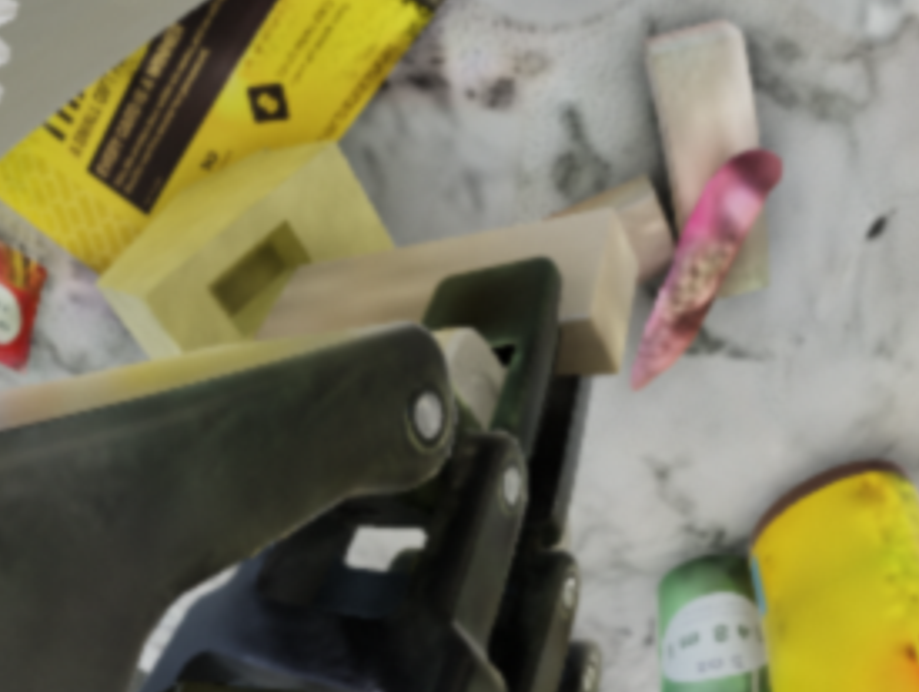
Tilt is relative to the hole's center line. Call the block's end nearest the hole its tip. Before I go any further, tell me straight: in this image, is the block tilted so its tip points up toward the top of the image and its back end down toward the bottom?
No
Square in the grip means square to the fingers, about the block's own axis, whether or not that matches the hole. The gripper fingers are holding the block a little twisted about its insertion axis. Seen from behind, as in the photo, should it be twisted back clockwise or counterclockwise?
Clockwise
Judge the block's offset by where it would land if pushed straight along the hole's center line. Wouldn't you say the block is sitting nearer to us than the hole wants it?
No
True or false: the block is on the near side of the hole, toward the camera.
False
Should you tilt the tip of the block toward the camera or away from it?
away
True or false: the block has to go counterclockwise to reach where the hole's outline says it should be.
False.
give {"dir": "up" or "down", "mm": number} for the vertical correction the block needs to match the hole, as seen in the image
{"dir": "up", "mm": 9}
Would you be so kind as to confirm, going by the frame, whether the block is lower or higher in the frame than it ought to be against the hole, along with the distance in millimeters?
Lower, 9 mm
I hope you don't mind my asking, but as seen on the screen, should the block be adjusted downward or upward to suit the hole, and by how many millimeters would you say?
Upward, 9 mm
